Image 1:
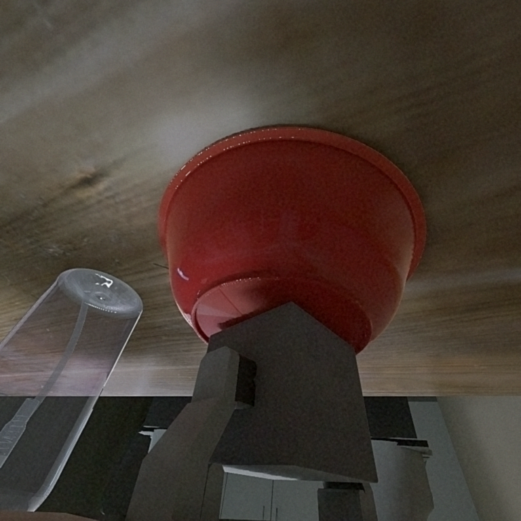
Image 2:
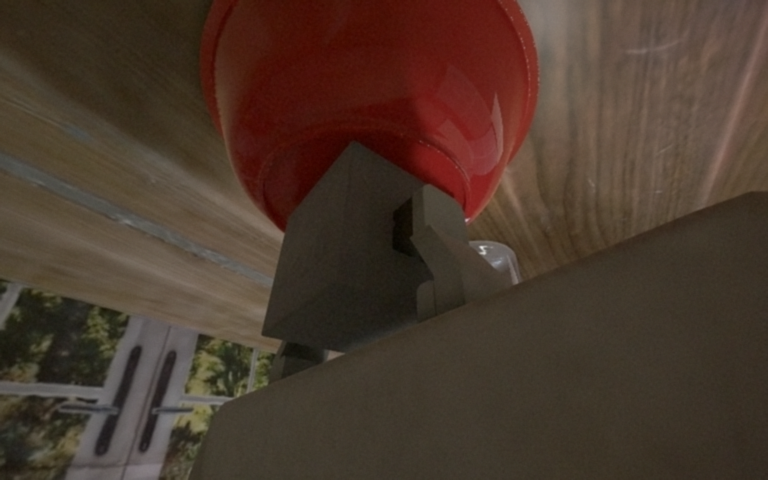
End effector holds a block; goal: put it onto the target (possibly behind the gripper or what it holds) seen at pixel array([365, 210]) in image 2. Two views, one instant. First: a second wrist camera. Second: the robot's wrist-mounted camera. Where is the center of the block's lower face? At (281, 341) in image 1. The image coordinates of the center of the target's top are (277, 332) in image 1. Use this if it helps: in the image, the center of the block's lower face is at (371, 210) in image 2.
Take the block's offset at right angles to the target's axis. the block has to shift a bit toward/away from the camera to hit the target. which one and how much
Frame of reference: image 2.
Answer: away, 3 mm
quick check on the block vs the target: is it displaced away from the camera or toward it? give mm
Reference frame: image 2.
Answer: toward the camera, 3 mm
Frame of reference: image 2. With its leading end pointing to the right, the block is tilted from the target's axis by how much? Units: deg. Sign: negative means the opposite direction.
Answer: -1
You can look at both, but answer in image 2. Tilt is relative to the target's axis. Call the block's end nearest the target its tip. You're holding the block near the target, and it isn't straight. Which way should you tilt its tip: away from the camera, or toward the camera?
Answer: toward
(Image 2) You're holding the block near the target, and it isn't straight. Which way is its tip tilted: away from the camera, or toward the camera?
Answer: away
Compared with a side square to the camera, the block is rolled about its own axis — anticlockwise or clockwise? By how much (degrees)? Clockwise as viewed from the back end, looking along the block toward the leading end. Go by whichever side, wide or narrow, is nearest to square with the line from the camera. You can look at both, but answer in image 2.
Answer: 34° clockwise
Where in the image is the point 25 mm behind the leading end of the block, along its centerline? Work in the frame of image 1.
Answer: (281, 393)
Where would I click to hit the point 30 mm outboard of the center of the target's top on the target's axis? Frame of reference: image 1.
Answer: (273, 395)
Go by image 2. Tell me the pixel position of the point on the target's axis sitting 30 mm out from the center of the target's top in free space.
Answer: (360, 271)
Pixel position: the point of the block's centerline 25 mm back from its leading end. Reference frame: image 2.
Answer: (369, 260)
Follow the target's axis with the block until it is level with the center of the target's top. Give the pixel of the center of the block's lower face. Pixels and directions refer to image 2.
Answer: (371, 206)
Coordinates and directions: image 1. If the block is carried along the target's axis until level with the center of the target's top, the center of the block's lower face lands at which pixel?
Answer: (282, 336)
